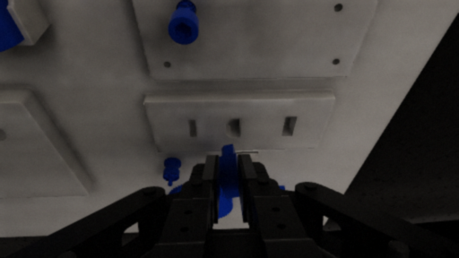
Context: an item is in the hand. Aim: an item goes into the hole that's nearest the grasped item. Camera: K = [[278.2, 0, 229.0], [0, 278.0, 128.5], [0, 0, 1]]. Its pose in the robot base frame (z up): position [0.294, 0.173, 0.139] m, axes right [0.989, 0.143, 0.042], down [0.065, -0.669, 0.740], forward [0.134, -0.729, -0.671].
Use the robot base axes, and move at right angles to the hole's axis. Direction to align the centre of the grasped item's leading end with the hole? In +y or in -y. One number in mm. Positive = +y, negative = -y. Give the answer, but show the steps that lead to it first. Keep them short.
Move right ≈ 3.4 mm, along [0.98, 0.19, 0.00]
Move away from the camera ≈ -7.4 mm, along [0.19, -0.98, 0.00]
y: 3.4 × 0.19 + -7.4 × -0.98 = 7.9 mm
So: 7.9
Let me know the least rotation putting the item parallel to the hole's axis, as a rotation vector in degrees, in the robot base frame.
[5, 1, 0]
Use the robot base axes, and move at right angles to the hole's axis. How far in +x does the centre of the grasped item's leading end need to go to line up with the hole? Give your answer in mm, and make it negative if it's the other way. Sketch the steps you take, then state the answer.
Move right ≈ 3.4 mm, along [0.98, 0.19, 0.00]
Move away from the camera ≈ -7.4 mm, along [0.19, -0.98, 0.00]
x: 3.4 × 0.98 + -7.4 × 0.19 = 1.9 mm
So: 1.9
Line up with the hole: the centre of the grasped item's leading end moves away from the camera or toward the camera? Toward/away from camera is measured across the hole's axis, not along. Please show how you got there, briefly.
Leading end at (229, 153), hole at (233, 128)
Gap along the axis ≈ 14.9 mm
Pushed straight in, it lands at (229, 136)
Its miss has a component of 7.2 px away from the camera
Scale that way ≈ 0.98 px/mm
Offset = 7.2 / 0.98 = 7.3 mm
So: Toward
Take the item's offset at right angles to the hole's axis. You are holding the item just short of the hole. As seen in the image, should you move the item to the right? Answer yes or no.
Yes
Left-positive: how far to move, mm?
-3.4 mm
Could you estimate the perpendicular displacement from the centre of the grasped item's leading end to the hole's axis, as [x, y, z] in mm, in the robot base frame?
[2.0, 7.9, 0.0]
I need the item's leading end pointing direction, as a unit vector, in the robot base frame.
[0.02, -0.09, -1.00]
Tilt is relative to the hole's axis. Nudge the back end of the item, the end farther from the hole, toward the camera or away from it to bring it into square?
Away from it
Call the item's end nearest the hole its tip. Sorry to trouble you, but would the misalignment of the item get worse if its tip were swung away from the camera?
Yes
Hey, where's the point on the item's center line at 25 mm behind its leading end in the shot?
(231, 185)
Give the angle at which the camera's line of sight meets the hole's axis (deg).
48°
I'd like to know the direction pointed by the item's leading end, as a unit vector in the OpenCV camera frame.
[-0.04, -0.68, 0.74]
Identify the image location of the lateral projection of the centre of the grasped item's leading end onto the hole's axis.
(234, 146)
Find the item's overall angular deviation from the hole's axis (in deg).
5°
